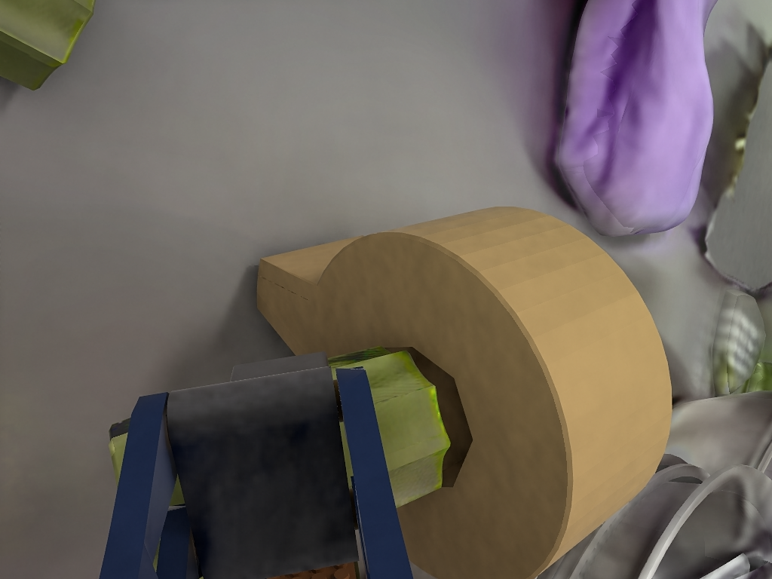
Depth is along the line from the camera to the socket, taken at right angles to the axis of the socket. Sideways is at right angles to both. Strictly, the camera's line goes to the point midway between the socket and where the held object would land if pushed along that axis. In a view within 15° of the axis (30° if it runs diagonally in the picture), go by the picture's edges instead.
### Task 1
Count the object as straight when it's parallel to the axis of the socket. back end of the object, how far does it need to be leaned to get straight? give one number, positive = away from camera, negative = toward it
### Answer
-16°
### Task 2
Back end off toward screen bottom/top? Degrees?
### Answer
Toward screen top, 6°
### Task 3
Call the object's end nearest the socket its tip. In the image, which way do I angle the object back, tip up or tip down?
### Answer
Tip up
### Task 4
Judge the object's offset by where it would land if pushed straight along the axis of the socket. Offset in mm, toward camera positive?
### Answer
8.8 mm
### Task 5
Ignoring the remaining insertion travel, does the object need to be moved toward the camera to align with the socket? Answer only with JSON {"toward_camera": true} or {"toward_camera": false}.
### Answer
{"toward_camera": false}
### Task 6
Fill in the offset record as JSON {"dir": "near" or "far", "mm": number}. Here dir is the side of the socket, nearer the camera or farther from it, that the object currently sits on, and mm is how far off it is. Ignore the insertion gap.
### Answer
{"dir": "near", "mm": 8.8}
